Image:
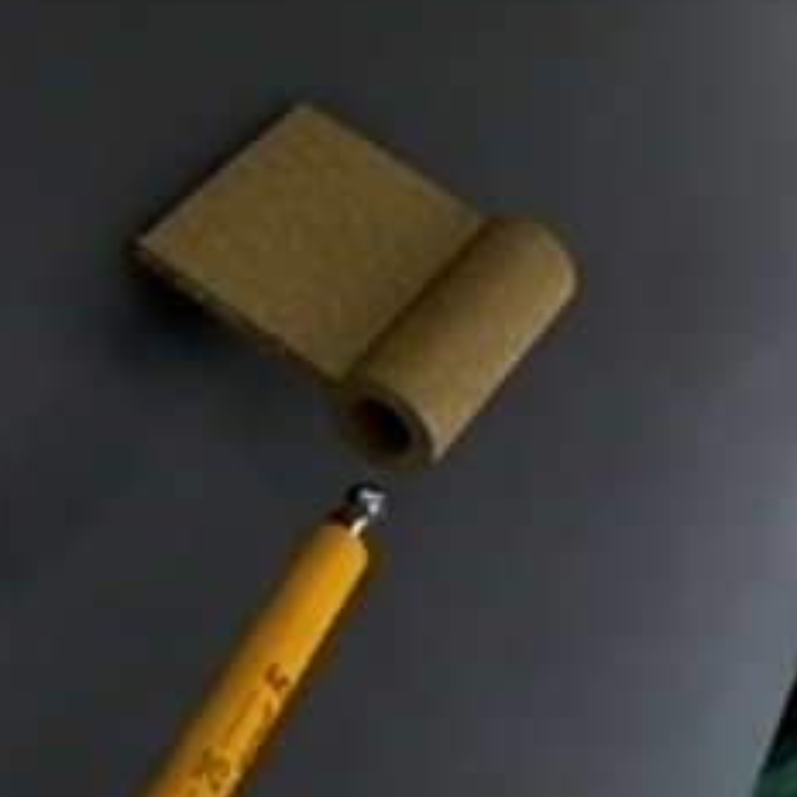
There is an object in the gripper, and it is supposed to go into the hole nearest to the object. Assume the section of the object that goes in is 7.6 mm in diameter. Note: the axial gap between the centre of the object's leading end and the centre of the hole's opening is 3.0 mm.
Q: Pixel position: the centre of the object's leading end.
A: (370, 493)
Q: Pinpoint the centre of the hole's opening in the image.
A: (379, 427)
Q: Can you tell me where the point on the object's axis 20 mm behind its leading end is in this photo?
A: (309, 593)
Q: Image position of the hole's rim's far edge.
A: (366, 443)
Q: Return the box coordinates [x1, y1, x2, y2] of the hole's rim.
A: [348, 398, 410, 455]
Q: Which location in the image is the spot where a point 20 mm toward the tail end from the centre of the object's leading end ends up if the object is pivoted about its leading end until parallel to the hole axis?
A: (281, 599)
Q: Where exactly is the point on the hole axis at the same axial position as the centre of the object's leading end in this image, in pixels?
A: (366, 441)
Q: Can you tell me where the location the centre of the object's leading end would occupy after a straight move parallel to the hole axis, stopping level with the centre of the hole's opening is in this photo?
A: (383, 478)
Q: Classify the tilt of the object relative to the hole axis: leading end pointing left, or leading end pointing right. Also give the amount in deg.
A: 5.5° left
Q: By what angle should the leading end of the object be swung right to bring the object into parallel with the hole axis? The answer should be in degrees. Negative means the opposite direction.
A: 5.5
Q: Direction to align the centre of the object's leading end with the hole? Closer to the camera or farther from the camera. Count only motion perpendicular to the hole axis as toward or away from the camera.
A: closer
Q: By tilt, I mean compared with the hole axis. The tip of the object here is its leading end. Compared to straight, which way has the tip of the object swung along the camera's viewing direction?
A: Away from the camera
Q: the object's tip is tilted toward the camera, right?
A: no
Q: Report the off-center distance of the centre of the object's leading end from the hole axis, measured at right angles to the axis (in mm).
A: 9
